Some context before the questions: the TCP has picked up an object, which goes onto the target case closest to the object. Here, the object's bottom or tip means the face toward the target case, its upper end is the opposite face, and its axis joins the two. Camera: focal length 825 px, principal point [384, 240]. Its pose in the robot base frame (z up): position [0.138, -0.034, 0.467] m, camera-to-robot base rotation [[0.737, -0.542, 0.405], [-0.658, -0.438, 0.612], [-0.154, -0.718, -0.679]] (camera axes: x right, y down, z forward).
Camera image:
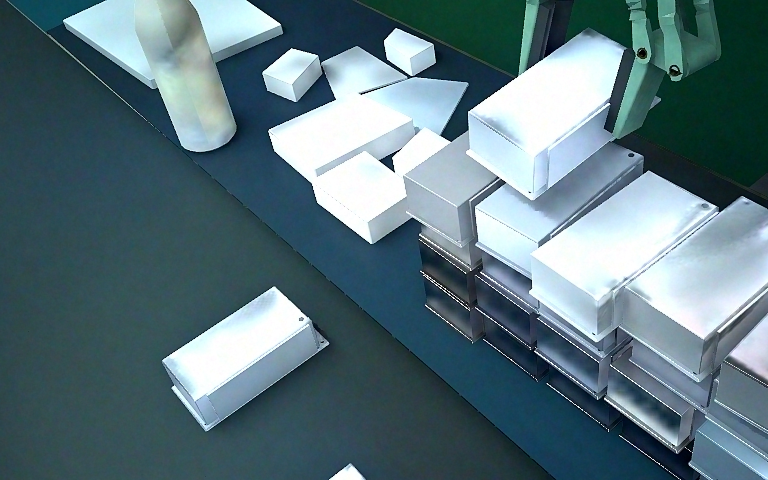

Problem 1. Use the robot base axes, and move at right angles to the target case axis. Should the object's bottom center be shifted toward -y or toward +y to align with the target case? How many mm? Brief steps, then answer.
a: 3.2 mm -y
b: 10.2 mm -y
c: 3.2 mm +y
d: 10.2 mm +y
Move to the right ≈ -1.7 mm, along [0.64, -0.77, 0.00]
Move away from the viewer ≈ -7.1 mm, along [0.77, 0.64, 0.00]
y: -1.7 × -0.77 + -7.1 × 0.64 = -3.2 mm
So: a
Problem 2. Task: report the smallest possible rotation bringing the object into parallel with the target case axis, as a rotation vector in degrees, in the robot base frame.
[-8, 4, 0]
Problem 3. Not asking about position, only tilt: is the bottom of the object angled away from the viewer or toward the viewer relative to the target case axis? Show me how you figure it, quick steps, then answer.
If it were straight, the object would be seen about 54° from end-on
It's seen about 46° from end-on
Its upper end leans 54 - 46 = 8° toward the viewer, so its bottom points away from the viewer
So: away
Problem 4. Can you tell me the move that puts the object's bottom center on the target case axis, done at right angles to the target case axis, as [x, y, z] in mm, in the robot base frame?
[-6.5, -3.2, 0.0]
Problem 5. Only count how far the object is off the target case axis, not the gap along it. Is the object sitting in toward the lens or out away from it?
out
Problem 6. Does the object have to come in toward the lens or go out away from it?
in
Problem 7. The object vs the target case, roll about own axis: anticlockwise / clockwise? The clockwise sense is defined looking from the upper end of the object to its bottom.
clockwise
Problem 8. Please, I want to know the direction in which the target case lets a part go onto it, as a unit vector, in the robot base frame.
[0.00, 0.00, -1.00]
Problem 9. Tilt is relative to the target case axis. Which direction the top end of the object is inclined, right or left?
It is inclined to the right.
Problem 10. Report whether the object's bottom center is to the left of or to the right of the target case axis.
right
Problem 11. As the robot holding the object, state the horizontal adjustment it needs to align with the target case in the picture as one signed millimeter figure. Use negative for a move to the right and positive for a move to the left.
+1.7 mm
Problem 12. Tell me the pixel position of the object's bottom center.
[564, 126]
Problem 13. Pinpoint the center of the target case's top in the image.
[562, 181]
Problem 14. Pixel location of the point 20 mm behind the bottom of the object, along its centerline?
[566, 101]
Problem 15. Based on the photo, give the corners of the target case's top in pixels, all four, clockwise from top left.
[473, 205], [579, 126], [648, 156], [542, 244]
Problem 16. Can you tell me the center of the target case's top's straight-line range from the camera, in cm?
52.2 cm
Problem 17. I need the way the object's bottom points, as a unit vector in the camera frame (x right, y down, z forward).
[0.12, 0.61, 0.78]
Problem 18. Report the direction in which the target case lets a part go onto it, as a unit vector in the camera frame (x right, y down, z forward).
[0.15, 0.72, 0.68]
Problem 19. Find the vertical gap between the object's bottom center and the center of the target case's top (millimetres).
36.4
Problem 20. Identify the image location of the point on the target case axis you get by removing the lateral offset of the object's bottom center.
[561, 133]
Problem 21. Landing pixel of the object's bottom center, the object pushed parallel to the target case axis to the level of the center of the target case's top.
[564, 173]
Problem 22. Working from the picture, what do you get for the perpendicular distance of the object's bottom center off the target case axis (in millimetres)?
7.3
